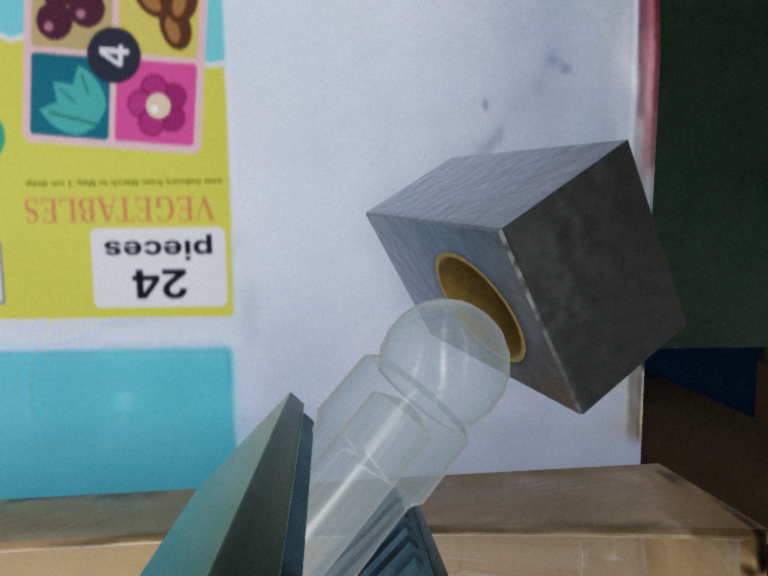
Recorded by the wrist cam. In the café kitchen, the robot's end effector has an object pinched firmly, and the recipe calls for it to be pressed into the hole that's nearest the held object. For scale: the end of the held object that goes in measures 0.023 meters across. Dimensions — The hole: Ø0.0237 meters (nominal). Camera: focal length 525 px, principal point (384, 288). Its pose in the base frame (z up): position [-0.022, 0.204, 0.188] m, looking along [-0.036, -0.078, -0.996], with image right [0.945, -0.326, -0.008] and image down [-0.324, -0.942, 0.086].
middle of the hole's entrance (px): (477, 308)
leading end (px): (482, 316)
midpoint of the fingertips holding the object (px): (311, 503)
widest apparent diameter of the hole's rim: 123 px
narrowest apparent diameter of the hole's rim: 44 px
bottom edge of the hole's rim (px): (515, 357)
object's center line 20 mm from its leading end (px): (414, 399)
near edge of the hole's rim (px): (496, 292)
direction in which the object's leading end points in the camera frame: [0.65, -0.72, 0.25]
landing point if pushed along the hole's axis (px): (491, 309)
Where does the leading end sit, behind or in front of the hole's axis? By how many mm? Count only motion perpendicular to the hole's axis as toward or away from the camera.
5.3 mm in front
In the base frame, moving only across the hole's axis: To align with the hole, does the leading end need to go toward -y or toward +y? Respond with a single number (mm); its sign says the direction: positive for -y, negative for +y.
-0.2
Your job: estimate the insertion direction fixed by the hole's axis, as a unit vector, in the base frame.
[0.92, 0.24, -0.29]
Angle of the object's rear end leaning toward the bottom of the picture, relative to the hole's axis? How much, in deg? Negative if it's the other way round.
+13
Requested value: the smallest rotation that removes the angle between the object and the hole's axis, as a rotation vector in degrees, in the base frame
[-3, -3, -12]
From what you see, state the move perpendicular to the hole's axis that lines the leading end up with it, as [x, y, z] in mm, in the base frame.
[-1.7, 0.2, -5.3]
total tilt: 13°
